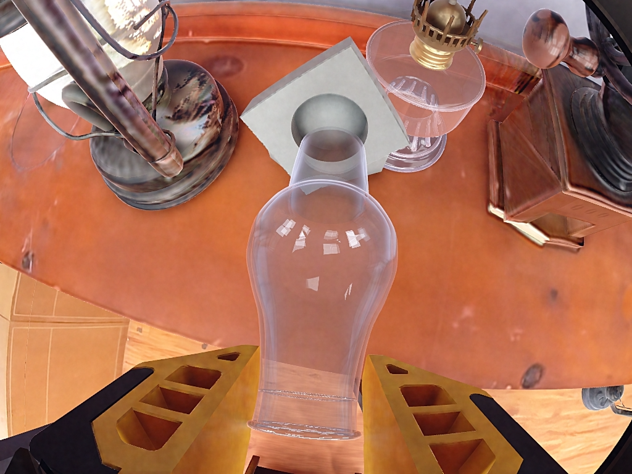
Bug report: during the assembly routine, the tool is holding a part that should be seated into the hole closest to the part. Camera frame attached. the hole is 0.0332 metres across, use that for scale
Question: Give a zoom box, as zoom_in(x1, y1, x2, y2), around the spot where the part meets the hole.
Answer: zoom_in(180, 0, 550, 370)
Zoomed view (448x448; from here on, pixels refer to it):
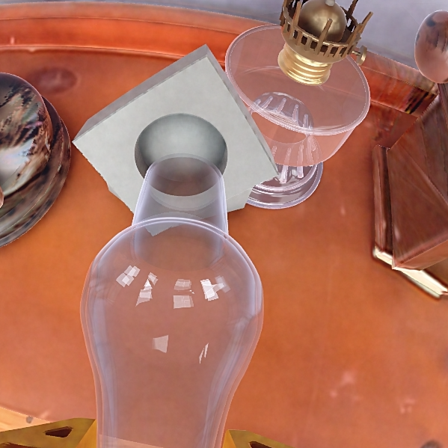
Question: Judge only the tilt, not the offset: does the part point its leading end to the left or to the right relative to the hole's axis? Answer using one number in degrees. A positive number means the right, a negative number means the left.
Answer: 0
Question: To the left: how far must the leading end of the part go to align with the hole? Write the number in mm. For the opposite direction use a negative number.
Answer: 2.0
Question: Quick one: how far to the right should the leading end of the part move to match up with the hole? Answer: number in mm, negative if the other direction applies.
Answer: -2.0
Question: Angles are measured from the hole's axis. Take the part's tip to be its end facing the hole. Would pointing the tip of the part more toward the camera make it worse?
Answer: Yes
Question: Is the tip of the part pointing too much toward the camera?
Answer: Yes
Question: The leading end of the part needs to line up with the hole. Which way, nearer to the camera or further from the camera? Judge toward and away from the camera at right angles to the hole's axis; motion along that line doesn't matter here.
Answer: nearer
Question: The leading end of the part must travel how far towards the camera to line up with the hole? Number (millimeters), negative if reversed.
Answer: 6.7
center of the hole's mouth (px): [180, 156]
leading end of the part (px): [184, 183]
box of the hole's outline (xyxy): [134, 113, 227, 196]
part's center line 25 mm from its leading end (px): [179, 239]
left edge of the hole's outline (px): [134, 153]
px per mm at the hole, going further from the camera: 2.5
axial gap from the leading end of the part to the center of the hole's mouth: 7.4 mm
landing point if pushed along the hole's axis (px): [184, 173]
